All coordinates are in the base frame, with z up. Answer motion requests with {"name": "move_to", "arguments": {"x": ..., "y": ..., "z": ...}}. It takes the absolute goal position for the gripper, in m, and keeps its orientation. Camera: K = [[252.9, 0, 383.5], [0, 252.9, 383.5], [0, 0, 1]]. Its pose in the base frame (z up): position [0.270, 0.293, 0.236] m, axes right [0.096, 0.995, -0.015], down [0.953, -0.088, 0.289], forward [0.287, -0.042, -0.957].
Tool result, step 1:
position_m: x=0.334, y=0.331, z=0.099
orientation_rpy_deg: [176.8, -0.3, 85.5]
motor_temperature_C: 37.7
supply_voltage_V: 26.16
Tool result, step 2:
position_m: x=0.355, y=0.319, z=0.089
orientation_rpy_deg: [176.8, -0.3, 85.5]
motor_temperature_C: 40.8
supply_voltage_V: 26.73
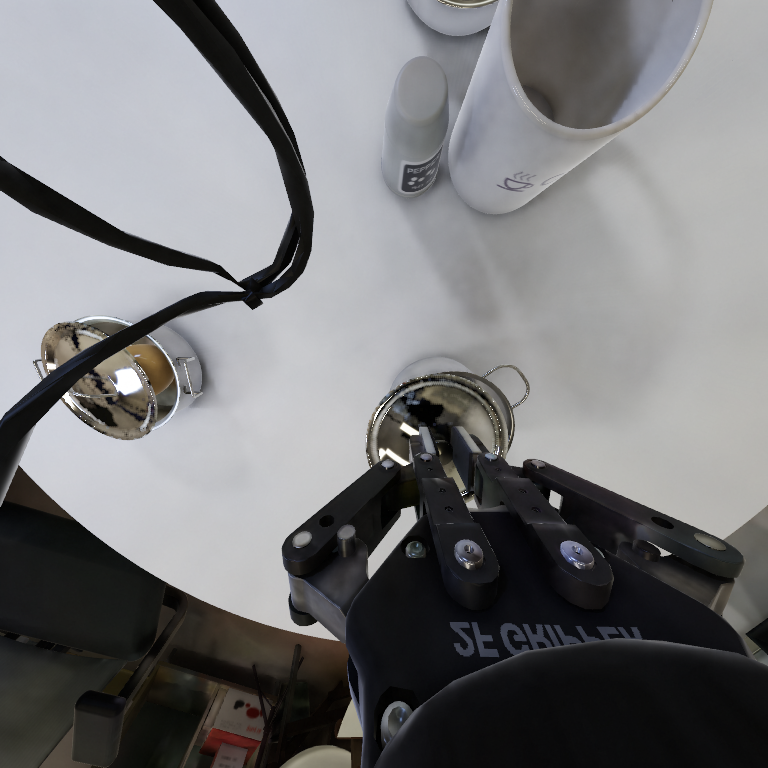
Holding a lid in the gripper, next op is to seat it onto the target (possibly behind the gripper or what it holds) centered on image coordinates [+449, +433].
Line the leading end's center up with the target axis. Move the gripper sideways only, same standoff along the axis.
{"name": "move_to", "arguments": {"x": 0.354, "y": 0.331, "z": 0.089}}

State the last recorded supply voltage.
26.73 V
